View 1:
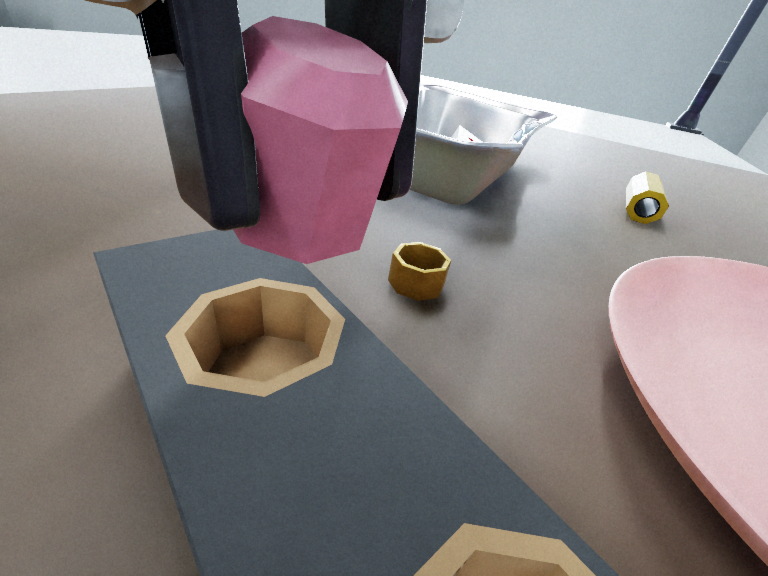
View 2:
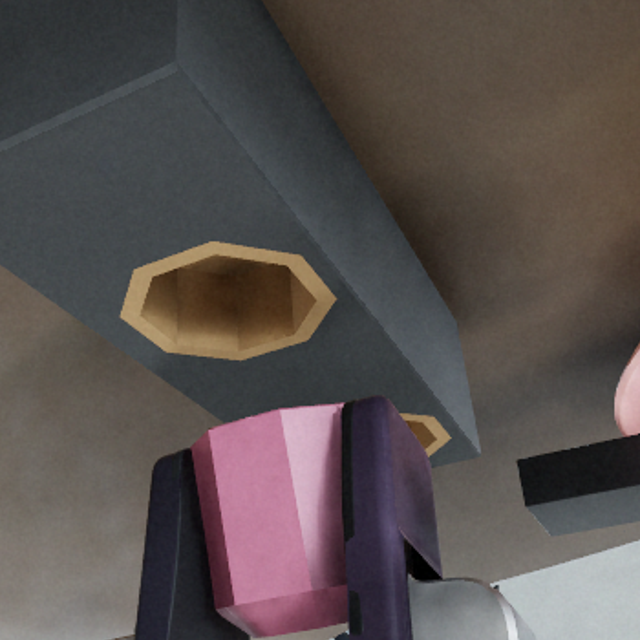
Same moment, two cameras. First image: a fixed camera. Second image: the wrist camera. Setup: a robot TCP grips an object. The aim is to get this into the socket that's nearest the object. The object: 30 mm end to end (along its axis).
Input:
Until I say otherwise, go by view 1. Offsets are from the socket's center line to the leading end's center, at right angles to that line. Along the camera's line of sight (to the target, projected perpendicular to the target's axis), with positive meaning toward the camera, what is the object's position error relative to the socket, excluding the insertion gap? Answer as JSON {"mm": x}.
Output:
{"mm": -4.7}
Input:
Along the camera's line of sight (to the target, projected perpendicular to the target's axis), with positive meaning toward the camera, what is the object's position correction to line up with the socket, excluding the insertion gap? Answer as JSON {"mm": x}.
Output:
{"mm": 4.7}
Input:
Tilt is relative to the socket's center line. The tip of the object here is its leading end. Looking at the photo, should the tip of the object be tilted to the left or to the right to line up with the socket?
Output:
To the right.
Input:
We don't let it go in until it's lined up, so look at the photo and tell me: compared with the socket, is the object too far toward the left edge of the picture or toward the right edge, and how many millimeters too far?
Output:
Toward the right edge, 8.6 mm
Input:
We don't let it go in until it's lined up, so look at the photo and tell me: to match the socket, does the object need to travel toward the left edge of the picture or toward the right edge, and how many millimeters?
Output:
Toward the left edge, 8.6 mm
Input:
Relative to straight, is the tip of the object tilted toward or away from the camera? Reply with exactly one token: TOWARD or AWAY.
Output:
AWAY
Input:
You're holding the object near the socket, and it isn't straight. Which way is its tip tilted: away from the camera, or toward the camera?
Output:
away
